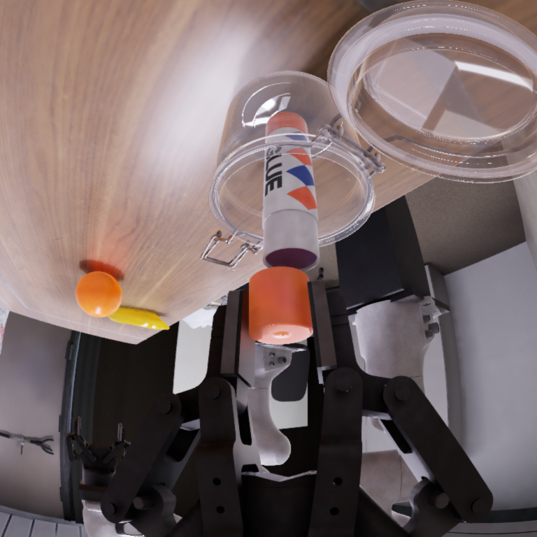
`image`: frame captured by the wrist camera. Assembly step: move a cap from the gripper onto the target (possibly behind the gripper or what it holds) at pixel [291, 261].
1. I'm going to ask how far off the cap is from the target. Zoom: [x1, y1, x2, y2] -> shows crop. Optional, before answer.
[220, 220, 350, 350]
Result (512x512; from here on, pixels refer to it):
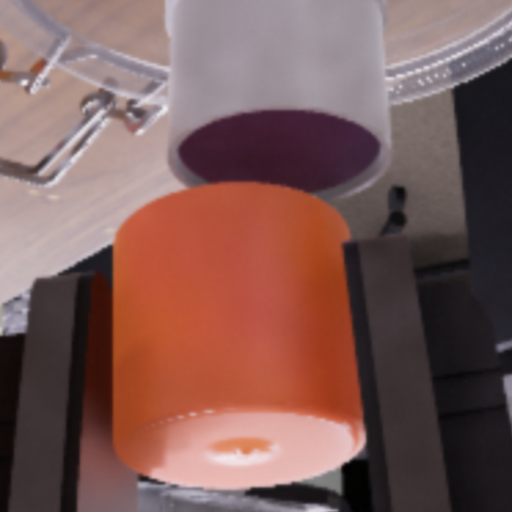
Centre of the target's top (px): (279, 162)
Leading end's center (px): (231, 247)
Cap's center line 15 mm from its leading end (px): (237, 367)
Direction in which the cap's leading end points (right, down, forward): [-0.03, -0.83, 0.55]
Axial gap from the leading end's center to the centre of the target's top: 7.1 mm
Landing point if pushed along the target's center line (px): (231, 191)
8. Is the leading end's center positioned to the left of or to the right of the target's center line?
Left
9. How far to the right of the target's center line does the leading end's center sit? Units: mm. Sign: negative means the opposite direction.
-5.5
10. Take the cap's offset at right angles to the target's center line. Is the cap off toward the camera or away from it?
away
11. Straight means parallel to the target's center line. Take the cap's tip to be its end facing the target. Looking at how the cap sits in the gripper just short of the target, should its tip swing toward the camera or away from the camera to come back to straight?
Its tip should swing 8° toward the camera.
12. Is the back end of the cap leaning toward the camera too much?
Yes
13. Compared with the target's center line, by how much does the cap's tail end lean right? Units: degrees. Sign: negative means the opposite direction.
3
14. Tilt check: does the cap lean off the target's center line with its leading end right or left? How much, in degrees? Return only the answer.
Left, 3°
